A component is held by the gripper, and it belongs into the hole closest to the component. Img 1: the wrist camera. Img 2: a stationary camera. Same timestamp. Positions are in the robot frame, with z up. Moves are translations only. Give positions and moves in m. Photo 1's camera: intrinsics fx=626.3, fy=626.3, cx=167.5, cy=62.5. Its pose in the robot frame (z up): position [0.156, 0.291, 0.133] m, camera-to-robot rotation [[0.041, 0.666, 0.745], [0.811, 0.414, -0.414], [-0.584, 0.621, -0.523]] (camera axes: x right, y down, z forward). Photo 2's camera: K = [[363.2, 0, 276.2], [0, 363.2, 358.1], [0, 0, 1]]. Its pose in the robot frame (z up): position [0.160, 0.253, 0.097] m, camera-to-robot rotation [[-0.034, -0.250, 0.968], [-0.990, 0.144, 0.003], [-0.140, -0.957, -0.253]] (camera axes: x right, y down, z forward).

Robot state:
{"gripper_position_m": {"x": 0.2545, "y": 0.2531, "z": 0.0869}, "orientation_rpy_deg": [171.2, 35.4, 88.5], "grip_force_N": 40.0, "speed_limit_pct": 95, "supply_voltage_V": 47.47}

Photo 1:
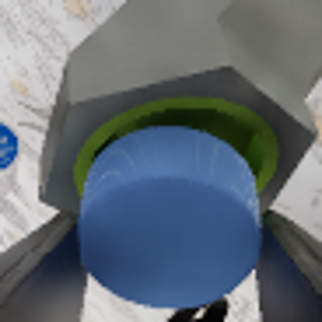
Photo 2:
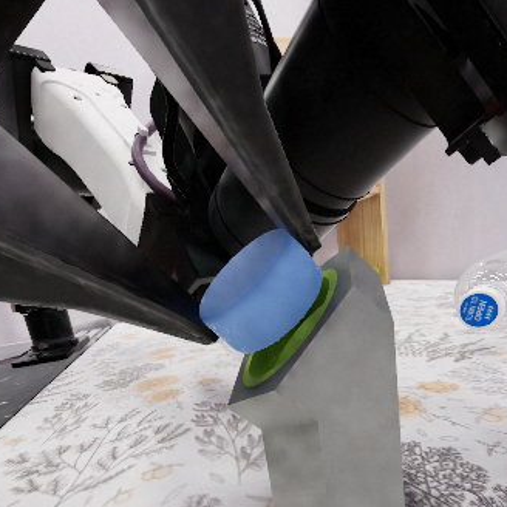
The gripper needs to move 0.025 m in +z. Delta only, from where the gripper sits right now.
{"x": 0.0000, "y": 0.0000, "z": 0.0250}
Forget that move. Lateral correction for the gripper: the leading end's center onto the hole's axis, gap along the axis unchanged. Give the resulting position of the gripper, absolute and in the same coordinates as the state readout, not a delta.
{"x": 0.2553, "y": 0.2548, "z": 0.0854}
